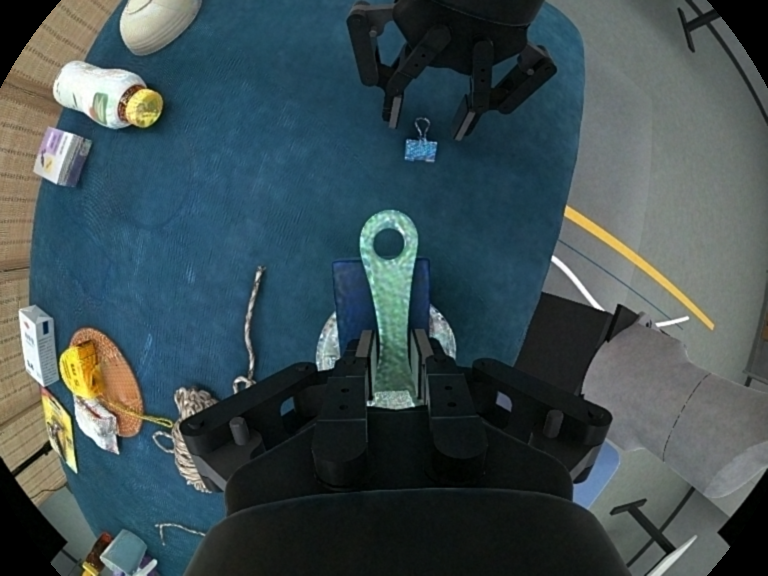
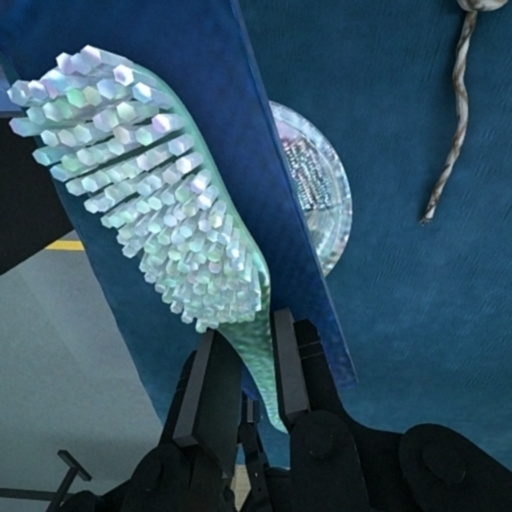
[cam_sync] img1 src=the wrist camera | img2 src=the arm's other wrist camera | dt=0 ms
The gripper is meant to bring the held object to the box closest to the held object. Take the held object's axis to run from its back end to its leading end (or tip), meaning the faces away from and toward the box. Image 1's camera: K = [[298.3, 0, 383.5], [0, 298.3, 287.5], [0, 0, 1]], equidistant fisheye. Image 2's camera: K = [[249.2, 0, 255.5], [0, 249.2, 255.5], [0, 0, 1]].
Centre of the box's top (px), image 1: [386, 391]
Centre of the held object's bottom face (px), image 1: [393, 361]
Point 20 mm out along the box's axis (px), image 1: [389, 409]
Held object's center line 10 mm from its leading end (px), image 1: [394, 367]
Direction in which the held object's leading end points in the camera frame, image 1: [-0.04, -0.13, 0.99]
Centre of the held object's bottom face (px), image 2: [247, 322]
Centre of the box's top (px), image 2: [233, 266]
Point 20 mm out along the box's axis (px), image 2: [223, 308]
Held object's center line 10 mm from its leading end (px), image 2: [245, 345]
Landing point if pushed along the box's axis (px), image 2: [248, 313]
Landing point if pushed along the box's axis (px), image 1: [392, 358]

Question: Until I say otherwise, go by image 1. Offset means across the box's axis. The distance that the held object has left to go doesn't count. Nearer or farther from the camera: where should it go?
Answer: farther

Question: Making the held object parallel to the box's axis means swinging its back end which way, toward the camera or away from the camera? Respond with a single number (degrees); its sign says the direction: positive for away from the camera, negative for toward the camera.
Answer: 1.5

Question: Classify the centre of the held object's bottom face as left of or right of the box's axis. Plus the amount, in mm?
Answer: 6.9 mm right

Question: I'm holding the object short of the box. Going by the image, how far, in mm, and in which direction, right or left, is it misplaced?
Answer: 6.9 mm, right
